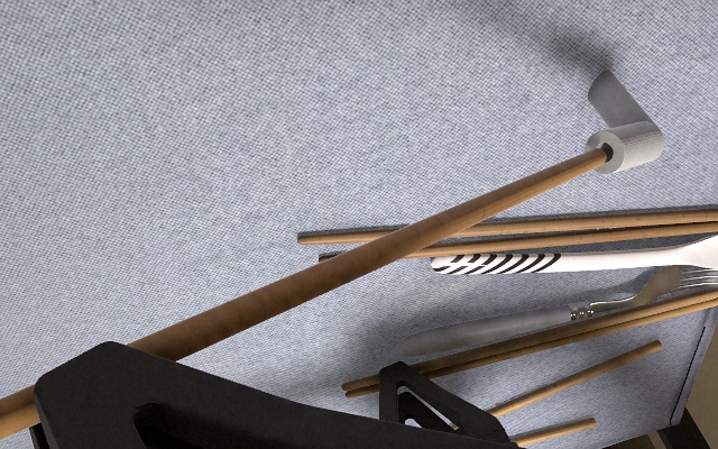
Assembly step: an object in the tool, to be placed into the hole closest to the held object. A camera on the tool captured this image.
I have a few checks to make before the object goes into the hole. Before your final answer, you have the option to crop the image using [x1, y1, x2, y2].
[540, 90, 660, 210]
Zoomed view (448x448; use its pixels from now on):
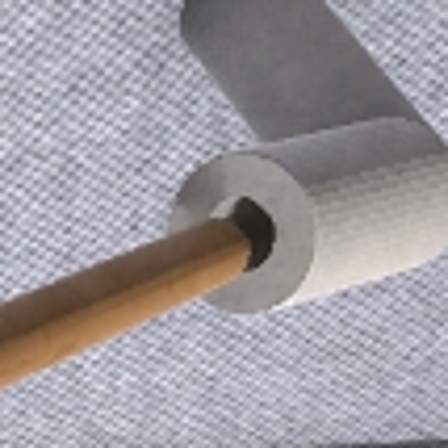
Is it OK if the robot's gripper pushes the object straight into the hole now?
Not yet. Swing the object's rear end 3.7° up in the image and 6.9° farther from the camera, pivoting on its leading end. Move the object 0.9 mm up in the image. Then push it straight in.
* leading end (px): [219, 249]
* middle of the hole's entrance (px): [240, 234]
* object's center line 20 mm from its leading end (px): [133, 287]
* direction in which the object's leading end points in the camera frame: [0.64, -0.24, 0.73]
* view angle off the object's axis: 24.2°
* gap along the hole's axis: 3.6 mm
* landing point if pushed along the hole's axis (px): [238, 244]
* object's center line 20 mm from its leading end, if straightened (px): [106, 280]
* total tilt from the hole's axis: 7.9°
